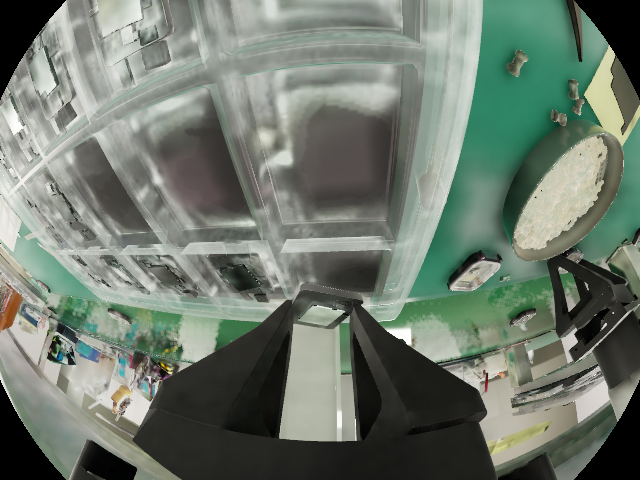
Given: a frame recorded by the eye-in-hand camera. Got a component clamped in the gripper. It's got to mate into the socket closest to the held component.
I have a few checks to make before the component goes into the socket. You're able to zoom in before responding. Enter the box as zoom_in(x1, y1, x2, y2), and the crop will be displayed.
zoom_in(170, 130, 470, 430)
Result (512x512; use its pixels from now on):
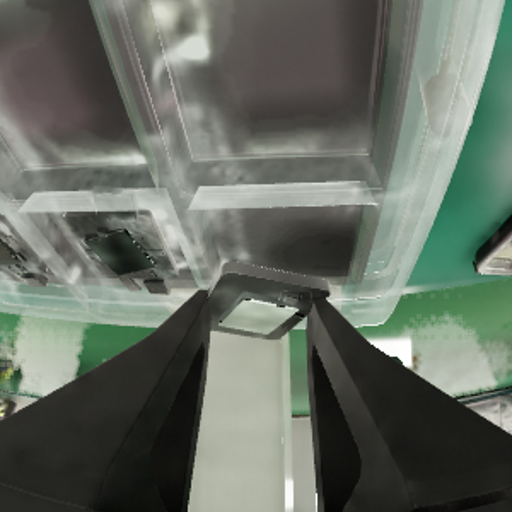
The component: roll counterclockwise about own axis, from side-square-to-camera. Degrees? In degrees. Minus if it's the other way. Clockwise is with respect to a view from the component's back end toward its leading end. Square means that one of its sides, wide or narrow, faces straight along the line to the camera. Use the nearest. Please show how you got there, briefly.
Across its leading end, its midline runs from [206, 292] to [302, 309]
Square to the camera, that would run from [204, 299] to [307, 303]
So it's rolled about 19° clockwise
So: -19
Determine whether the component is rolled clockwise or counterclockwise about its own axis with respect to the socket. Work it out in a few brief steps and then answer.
Across its leading end, its midline runs from [206, 292] to [302, 309]
Matched to the socket, that would run from [205, 301] to [307, 301]
So it's rolled about 24° clockwise
So: clockwise
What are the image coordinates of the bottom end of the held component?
[256, 301]
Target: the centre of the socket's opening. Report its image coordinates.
[286, 274]
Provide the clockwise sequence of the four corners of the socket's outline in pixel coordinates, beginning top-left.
[189, 210], [380, 204], [350, 314], [225, 317]
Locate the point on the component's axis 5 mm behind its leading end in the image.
[255, 318]
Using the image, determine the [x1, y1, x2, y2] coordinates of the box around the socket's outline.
[189, 204, 380, 317]
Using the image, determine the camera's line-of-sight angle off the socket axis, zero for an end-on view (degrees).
61
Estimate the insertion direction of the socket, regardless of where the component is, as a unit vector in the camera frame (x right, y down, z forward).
[0.02, -0.75, 0.66]
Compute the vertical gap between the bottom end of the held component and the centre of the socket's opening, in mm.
9.5
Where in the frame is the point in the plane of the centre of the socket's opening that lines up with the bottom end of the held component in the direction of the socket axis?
[256, 272]
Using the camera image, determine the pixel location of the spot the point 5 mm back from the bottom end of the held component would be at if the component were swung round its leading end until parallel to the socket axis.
[255, 318]
